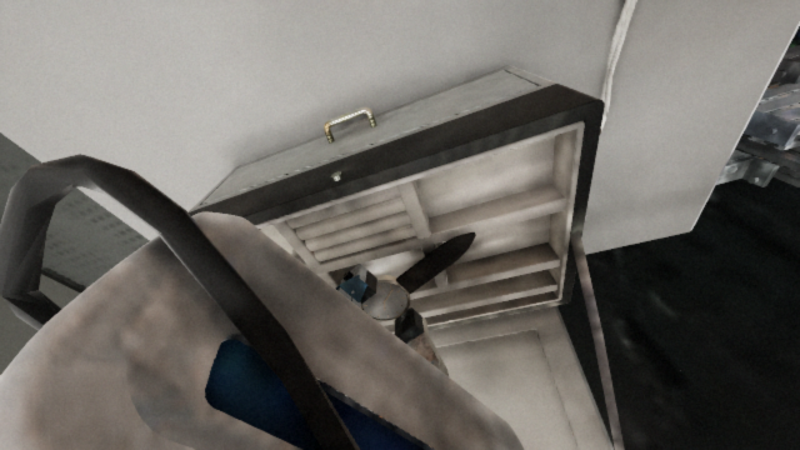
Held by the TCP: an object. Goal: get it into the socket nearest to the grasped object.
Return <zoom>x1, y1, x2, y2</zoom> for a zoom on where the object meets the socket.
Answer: <zoom>280, 180, 500, 400</zoom>
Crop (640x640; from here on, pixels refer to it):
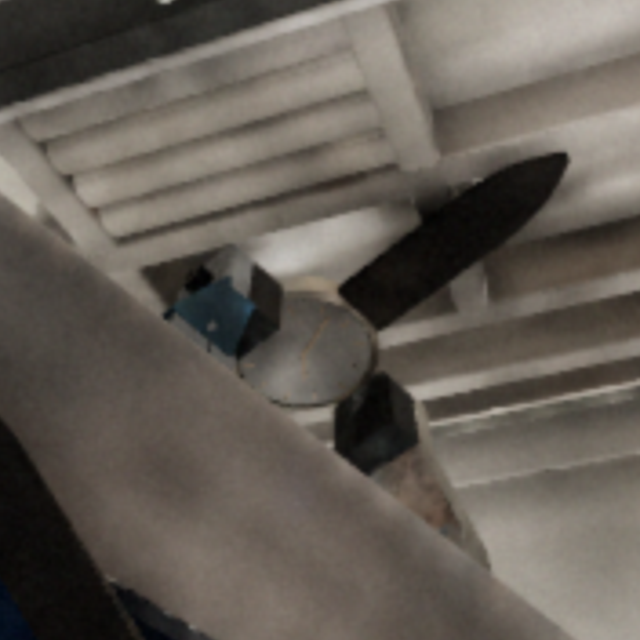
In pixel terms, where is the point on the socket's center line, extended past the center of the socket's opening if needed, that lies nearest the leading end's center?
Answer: [302, 329]
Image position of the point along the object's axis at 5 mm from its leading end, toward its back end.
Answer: [304, 346]
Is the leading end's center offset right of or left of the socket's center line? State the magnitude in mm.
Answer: Right, 0.4 mm
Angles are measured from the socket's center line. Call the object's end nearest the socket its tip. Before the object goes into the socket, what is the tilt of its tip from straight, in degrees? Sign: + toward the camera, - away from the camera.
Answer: -15°
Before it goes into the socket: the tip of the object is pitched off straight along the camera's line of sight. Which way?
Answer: Away from the lens
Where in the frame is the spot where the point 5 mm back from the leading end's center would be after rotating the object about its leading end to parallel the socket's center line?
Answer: [303, 350]
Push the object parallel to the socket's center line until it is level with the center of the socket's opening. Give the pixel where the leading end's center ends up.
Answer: [305, 294]
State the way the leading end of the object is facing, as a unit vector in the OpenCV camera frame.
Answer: [-0.05, -0.41, 0.91]
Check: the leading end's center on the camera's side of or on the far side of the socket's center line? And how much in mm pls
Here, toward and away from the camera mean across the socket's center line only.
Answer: Far side, 0.9 mm
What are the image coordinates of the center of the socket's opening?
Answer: [303, 291]
